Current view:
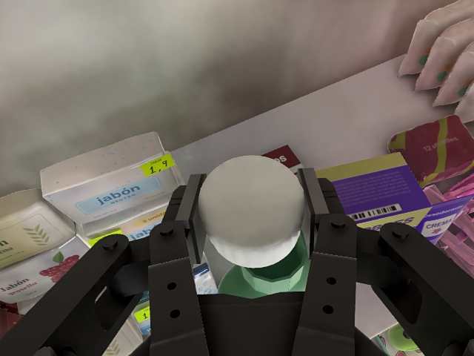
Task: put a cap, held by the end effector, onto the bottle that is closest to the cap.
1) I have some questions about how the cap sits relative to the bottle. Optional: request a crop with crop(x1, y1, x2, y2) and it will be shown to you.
crop(160, 150, 350, 340)
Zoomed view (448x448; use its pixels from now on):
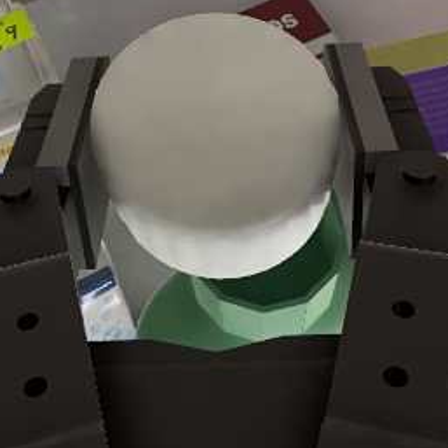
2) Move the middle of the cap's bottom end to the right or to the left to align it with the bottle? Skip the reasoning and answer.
right
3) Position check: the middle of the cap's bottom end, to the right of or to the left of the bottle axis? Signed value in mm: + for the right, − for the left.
-8
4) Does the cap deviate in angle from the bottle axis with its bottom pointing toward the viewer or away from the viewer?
away
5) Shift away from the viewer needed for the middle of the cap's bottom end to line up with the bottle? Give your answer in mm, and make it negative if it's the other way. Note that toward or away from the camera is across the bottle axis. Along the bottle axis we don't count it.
-3
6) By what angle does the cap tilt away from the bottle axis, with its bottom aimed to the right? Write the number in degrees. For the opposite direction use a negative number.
0
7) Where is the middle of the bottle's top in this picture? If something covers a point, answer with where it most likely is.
(263, 229)
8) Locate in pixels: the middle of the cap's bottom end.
(221, 175)
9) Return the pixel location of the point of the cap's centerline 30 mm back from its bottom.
(215, 123)
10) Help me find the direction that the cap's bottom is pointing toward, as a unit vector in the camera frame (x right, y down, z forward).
[0.08, 0.41, 0.91]
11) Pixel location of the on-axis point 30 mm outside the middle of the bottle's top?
(264, 175)
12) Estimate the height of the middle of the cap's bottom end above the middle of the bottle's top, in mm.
24 mm
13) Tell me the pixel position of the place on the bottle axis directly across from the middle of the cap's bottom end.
(264, 187)
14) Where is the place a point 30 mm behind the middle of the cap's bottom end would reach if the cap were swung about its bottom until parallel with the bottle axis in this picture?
(214, 104)
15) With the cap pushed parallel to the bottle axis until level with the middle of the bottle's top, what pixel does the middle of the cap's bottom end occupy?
(225, 218)
